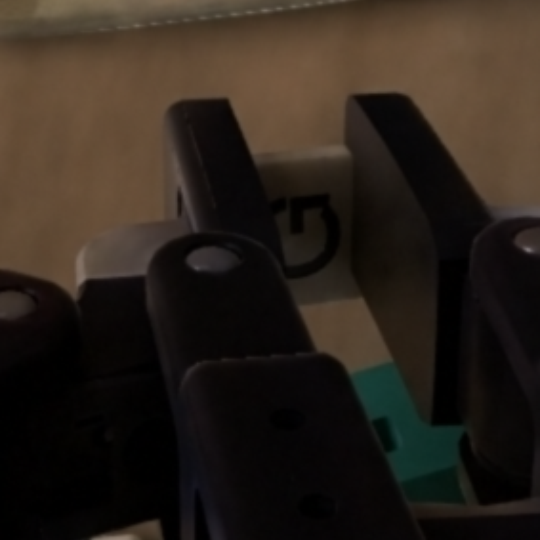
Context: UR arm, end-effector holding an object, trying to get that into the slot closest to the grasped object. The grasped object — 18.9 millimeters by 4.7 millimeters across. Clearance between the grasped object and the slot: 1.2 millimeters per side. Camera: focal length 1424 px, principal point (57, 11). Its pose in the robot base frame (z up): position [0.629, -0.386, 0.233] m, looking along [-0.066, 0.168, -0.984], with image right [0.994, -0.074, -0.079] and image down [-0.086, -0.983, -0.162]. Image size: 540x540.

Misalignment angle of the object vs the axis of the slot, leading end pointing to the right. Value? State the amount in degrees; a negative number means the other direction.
-13.3
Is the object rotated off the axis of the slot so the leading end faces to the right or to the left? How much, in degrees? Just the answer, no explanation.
13.3 degrees left
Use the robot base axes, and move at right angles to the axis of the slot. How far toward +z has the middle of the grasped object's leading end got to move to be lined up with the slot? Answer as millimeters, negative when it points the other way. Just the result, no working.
0
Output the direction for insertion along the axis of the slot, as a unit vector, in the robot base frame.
[0.19, -0.87, -0.46]
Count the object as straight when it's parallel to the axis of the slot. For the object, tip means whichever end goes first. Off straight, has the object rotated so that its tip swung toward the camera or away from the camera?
Toward the camera
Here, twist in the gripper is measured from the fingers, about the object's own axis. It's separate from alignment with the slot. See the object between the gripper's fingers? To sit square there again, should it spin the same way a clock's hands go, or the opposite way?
It should spin the same way as a clock's hands, by 6.9°.
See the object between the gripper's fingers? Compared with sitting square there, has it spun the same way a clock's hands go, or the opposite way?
It has spun the opposite way to a clock's hands, by 6.9°.
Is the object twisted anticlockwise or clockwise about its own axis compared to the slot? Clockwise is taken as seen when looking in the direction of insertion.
anticlockwise
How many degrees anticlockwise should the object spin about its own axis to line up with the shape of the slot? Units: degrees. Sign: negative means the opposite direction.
-5.3
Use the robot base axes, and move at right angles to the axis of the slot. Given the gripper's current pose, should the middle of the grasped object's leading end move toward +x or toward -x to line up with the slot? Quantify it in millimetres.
2 mm -x
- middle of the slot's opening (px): (316, 454)
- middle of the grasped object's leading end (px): (289, 302)
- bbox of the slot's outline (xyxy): [231, 415, 406, 496]
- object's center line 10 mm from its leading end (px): (287, 225)
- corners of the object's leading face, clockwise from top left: (209, 303), (357, 285), (370, 301), (219, 320)
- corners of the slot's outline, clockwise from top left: (231, 462), (389, 415), (406, 447), (241, 496)
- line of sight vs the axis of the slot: 53.7 degrees
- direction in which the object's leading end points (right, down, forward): [0.06, 0.97, 0.24]
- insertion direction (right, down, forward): [0.29, 0.91, 0.29]
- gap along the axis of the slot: 22 mm
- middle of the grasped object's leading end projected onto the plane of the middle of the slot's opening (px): (332, 452)
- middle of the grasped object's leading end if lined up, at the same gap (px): (273, 304)
